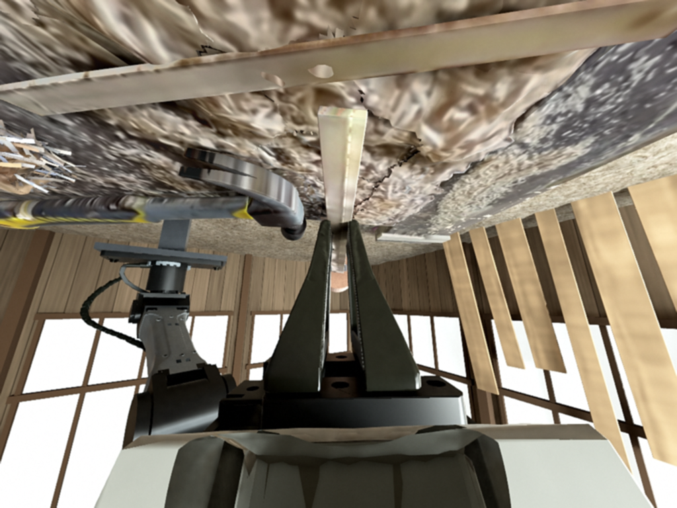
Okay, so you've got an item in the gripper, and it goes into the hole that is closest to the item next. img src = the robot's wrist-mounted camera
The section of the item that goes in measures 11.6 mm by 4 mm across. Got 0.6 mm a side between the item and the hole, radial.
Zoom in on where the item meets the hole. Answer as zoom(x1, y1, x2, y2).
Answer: zoom(270, 220, 370, 320)
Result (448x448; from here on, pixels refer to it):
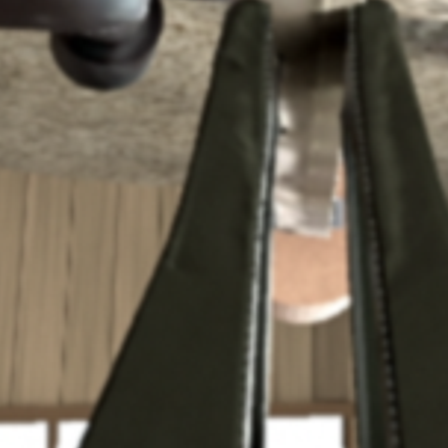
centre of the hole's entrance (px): (305, 213)
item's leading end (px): (304, 226)
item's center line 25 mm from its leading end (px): (305, 181)
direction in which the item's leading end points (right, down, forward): [-0.01, 0.40, 0.92]
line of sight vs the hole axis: 10 degrees

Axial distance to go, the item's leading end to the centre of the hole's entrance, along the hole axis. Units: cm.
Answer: Unclear when looking along the axis: probably 0.00 to 0.90 cm. A side view would settle it.
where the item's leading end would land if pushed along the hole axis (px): (304, 226)

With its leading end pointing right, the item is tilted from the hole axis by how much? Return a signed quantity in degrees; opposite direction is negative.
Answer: 1

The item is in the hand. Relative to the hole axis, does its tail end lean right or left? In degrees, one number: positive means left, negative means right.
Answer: 1

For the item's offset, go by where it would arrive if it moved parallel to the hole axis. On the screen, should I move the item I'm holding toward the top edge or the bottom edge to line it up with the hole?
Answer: top

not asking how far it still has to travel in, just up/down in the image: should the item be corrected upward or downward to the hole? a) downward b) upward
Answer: b

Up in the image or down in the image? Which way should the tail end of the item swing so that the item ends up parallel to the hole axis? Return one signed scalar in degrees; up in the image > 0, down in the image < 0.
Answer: -10

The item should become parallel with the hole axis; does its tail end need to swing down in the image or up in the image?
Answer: down

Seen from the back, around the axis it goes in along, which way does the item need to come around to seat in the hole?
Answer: Counterclockwise

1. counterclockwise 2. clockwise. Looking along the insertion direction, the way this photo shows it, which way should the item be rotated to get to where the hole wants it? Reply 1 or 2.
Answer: 1

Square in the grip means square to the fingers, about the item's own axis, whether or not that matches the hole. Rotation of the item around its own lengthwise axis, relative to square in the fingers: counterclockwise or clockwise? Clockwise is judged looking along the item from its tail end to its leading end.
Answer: clockwise
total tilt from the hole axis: 10 degrees
